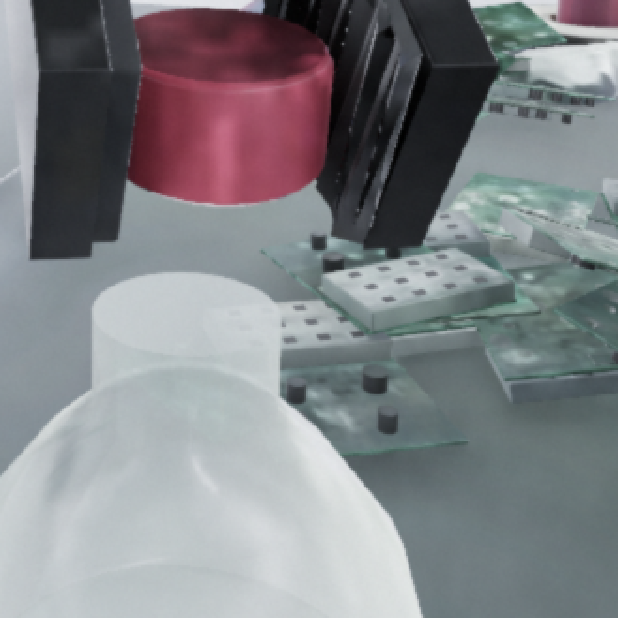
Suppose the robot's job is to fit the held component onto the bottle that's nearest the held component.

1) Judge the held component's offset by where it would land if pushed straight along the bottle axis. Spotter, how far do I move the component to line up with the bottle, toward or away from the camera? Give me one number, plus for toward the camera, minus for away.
+1 mm

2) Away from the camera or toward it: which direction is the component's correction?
Toward the camera.

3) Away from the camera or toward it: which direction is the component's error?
Away from the camera.

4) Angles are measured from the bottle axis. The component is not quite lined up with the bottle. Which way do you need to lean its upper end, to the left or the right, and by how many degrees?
To the left, 1.9°

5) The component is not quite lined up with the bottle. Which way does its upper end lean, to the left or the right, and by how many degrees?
To the right, 1.9°

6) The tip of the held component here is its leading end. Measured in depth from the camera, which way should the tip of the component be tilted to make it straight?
Toward the camera

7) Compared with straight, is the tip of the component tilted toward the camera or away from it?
The tip is tilted 8.5° away from the camera.

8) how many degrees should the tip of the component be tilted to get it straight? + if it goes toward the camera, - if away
+8.5°

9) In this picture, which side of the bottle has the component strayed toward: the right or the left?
It has strayed toward the right.

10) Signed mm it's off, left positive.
-3 mm

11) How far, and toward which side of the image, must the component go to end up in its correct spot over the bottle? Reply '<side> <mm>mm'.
left 3mm
